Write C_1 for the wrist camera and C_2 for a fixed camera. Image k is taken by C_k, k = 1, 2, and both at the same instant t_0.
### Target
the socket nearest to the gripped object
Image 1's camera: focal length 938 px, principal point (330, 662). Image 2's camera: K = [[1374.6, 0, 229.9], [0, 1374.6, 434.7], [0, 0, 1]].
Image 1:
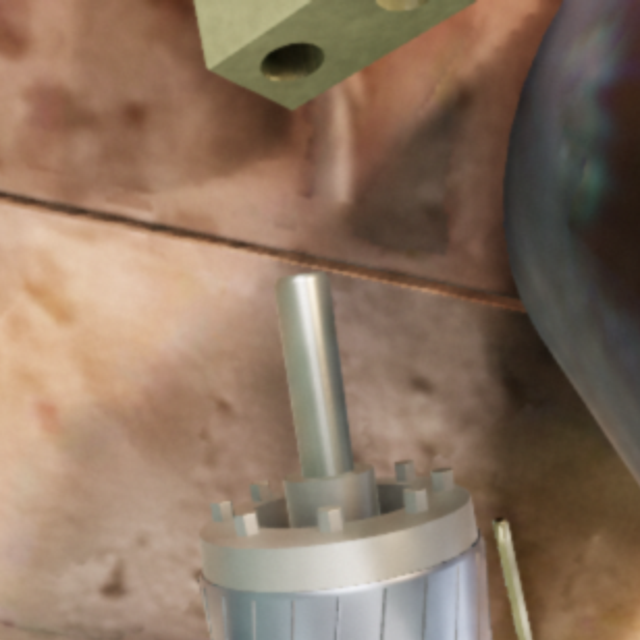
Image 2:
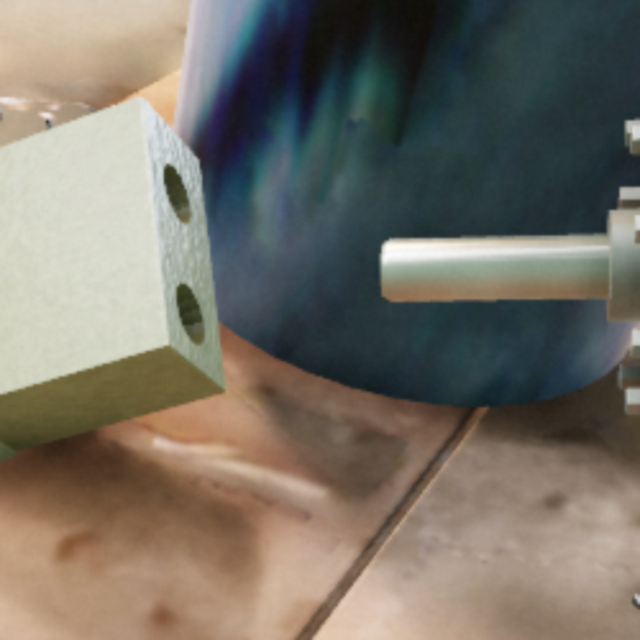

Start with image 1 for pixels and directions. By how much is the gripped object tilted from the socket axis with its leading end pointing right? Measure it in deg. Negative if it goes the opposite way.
3
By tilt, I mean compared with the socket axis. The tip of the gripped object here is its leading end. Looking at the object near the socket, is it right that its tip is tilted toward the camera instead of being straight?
Yes
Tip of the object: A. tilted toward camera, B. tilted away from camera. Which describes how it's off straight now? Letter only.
A
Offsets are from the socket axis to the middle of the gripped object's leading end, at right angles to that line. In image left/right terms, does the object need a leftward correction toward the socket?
No
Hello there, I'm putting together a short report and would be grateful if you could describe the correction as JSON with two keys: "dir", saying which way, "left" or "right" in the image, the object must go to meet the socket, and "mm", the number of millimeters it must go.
{"dir": "right", "mm": 4.2}
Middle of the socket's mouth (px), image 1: (292, 62)
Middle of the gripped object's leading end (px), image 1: (300, 275)
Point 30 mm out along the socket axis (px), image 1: (331, 281)
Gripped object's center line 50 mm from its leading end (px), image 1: (347, 608)
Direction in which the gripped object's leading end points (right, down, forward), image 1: [-0.14, -0.92, -0.35]
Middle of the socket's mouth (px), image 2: (190, 314)
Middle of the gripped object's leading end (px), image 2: (383, 270)
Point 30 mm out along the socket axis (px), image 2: (397, 251)
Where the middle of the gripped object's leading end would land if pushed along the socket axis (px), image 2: (185, 329)
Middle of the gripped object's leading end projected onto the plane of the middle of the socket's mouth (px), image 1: (262, 68)
